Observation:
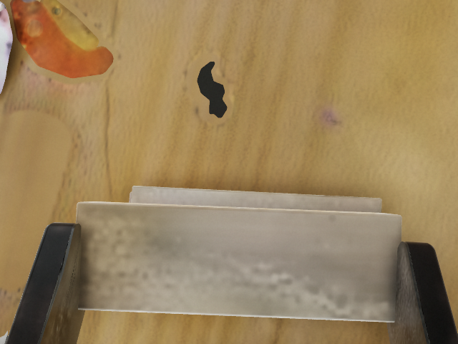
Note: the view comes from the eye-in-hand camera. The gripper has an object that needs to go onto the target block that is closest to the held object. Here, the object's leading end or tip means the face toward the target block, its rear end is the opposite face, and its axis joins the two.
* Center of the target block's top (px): (247, 233)
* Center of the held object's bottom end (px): (236, 254)
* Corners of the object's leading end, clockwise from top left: (92, 201), (383, 212), (381, 309), (87, 297)
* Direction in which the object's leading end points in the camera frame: [0.00, 0.05, 1.00]
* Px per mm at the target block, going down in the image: 3.4
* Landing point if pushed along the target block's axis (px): (248, 251)
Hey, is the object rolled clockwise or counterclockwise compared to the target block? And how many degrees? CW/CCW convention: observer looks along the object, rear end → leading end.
Counterclockwise, 1°
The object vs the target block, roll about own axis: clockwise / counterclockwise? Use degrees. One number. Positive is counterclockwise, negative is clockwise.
1
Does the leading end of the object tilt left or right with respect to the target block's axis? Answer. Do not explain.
Left
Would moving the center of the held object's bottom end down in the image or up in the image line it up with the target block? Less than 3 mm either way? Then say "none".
Up
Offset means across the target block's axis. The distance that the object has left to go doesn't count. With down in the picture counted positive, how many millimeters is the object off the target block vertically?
5.3 mm
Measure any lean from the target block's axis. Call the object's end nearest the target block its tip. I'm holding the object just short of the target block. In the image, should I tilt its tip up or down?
Down
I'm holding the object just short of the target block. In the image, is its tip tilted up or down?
Up
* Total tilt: 13°
